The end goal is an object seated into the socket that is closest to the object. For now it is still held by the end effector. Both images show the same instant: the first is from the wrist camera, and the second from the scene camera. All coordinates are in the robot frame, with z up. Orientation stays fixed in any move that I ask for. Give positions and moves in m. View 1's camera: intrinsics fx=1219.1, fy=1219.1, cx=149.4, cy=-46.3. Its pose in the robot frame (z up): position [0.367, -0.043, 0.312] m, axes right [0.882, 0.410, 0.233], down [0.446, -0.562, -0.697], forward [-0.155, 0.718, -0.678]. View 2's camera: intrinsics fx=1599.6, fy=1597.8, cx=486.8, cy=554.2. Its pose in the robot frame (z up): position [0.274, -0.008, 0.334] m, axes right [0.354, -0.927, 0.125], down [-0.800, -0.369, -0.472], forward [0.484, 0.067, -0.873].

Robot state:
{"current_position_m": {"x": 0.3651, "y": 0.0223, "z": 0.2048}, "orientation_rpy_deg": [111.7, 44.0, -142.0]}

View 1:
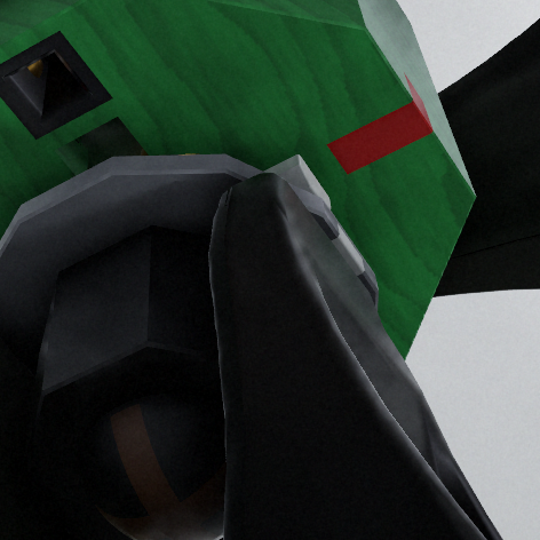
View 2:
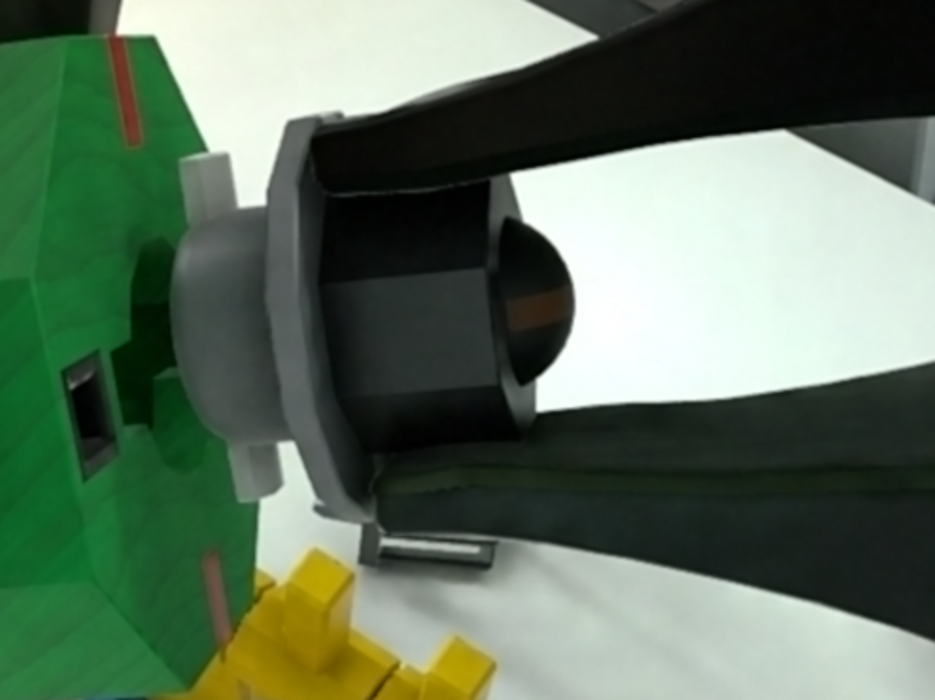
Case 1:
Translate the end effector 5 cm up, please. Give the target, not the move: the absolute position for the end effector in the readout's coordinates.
{"x": 0.3651, "y": 0.0223, "z": 0.2548}
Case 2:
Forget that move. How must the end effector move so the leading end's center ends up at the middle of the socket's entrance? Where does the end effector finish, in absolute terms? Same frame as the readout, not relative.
{"x": 0.3646, "y": 0.0266, "z": 0.1983}
